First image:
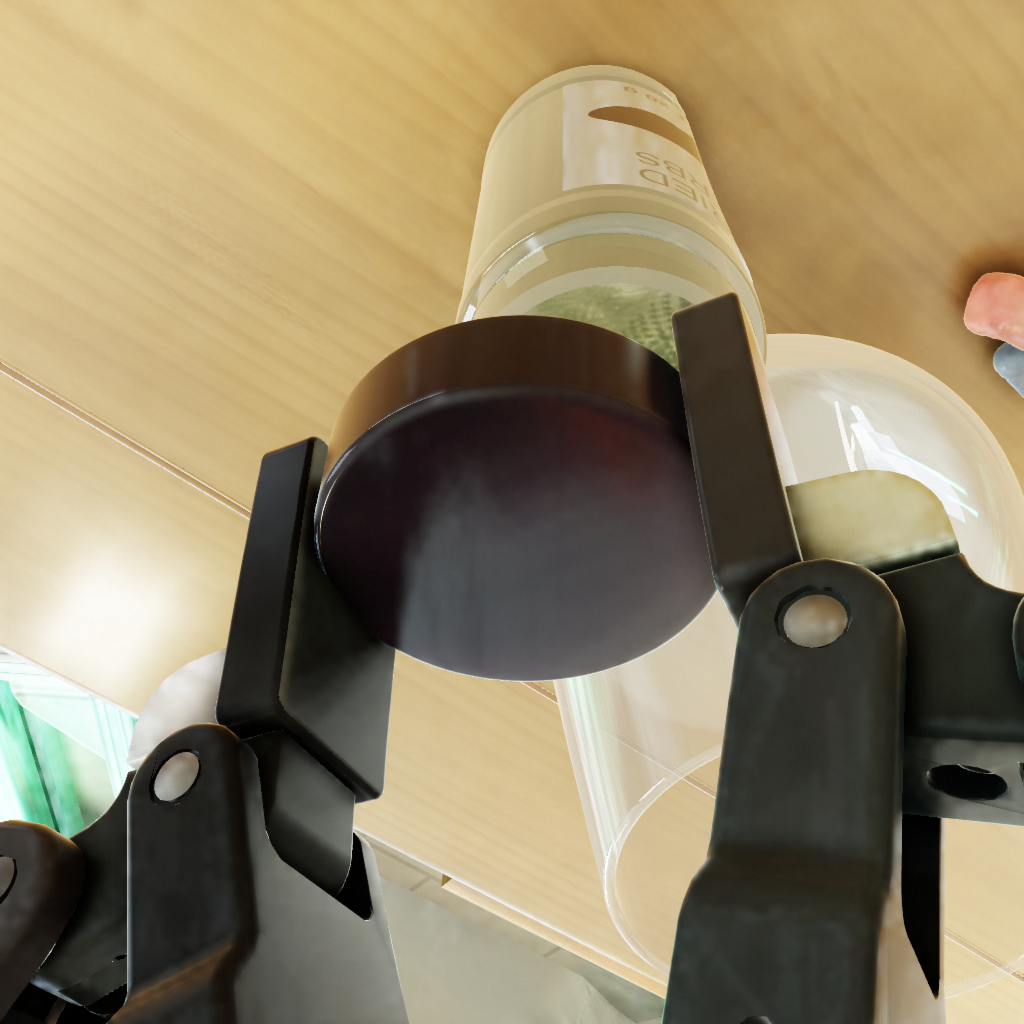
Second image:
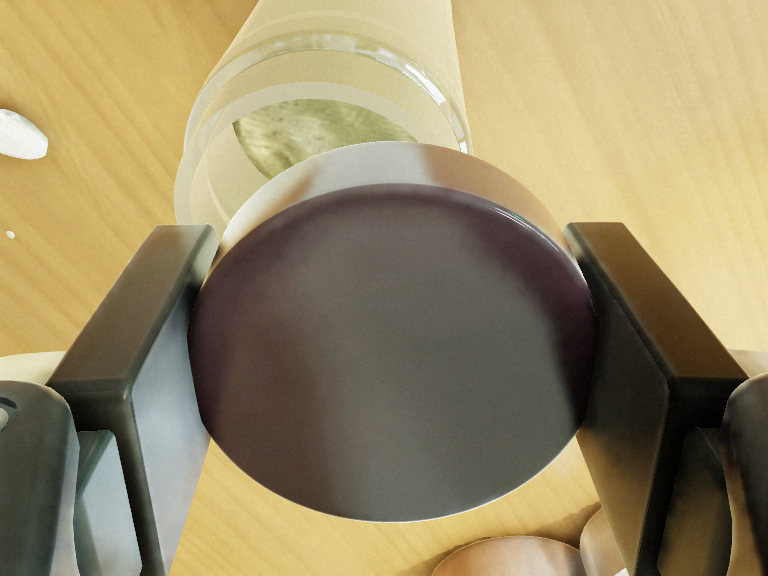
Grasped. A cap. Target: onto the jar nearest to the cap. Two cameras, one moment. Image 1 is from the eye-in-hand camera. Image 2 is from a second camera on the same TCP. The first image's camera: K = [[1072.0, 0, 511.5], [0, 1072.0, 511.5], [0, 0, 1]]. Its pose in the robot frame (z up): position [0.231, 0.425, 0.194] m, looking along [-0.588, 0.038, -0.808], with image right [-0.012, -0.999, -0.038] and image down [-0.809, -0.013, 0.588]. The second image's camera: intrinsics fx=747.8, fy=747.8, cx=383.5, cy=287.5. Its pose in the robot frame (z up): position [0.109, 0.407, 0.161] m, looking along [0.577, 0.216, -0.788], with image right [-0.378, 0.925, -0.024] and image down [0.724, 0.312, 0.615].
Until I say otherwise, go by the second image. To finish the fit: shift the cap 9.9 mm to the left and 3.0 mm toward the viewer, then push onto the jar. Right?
No. Swing the cap's rear end 7.4° away from the viewer, pivoting on its leading end. Then make that move, and push it straight on.
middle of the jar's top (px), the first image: (611, 413)
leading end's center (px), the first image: (524, 479)
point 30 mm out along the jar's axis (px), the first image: (622, 565)
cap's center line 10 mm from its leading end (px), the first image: (523, 542)
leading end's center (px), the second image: (392, 317)
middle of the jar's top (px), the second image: (321, 221)
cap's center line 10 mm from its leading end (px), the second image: (394, 368)
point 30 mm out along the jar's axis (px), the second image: (294, 384)
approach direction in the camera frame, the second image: [0.02, -0.62, 0.79]
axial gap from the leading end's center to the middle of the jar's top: 14.8 mm
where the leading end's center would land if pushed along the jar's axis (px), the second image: (393, 246)
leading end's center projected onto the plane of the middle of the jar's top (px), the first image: (527, 412)
